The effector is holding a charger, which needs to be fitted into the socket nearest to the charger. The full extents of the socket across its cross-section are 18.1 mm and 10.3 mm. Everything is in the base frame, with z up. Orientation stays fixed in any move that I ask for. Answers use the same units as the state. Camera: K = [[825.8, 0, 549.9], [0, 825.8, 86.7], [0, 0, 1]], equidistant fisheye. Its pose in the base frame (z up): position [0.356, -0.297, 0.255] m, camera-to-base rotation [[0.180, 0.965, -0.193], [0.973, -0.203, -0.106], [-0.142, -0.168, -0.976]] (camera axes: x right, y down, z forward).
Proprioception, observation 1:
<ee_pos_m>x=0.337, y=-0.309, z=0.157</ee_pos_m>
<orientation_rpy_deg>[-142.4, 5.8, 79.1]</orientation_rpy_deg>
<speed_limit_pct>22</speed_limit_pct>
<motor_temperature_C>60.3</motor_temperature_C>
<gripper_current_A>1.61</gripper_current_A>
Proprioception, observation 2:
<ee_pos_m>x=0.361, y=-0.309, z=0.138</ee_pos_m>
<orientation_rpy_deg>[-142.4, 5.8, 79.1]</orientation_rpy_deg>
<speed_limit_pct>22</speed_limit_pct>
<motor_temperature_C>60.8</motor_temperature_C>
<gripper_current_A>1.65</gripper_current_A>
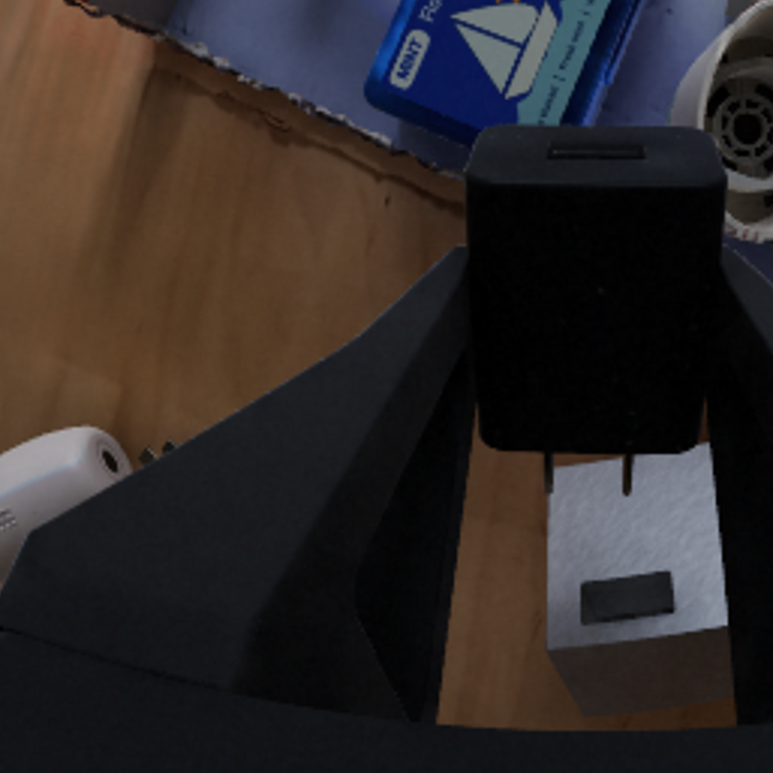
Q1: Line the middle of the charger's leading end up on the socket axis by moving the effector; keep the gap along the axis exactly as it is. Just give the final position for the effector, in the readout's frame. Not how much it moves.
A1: x=0.362, y=-0.309, z=0.139
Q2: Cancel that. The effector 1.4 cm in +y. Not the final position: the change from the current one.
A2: x=0.000, y=0.014, z=0.000
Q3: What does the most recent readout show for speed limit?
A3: 22%
